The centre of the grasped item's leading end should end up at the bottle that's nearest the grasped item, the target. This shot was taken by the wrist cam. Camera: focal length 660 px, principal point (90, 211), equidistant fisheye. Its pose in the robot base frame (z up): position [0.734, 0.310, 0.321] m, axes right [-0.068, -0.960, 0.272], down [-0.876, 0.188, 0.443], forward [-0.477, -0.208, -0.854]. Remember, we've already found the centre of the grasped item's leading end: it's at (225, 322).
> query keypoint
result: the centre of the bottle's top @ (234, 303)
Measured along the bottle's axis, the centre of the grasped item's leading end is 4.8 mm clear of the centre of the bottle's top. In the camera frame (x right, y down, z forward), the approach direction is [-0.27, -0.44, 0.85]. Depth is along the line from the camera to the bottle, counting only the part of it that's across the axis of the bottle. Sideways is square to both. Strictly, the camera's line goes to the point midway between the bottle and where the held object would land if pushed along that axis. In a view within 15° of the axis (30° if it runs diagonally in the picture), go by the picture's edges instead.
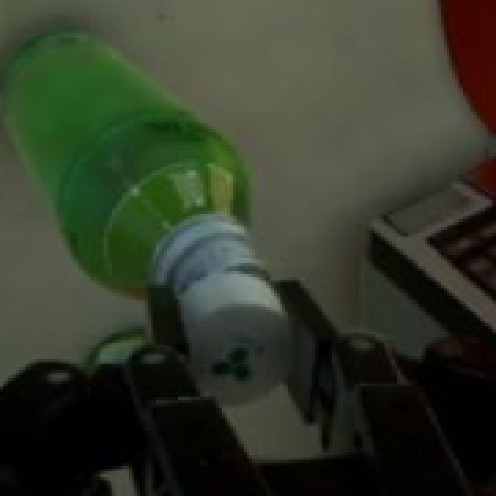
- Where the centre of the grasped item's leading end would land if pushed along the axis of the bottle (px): (217, 312)
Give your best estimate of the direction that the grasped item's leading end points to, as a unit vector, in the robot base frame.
[-0.15, -0.28, -0.95]
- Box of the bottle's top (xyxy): [192, 263, 275, 341]
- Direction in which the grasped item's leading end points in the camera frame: [0.02, -0.34, 0.94]
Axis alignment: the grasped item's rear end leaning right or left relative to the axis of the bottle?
Left
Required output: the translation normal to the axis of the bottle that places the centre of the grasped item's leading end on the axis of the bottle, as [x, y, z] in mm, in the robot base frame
[1.4, -4.9, 0.0]
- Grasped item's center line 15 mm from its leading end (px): (235, 353)
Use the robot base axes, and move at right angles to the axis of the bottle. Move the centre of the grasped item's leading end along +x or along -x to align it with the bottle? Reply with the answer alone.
+x
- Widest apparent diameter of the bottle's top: 94 px
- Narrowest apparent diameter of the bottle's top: 66 px
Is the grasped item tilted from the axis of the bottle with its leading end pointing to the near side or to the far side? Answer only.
Far side
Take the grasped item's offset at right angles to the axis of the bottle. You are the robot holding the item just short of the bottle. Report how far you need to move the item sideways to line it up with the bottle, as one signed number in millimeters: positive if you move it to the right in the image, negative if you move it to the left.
+5 mm
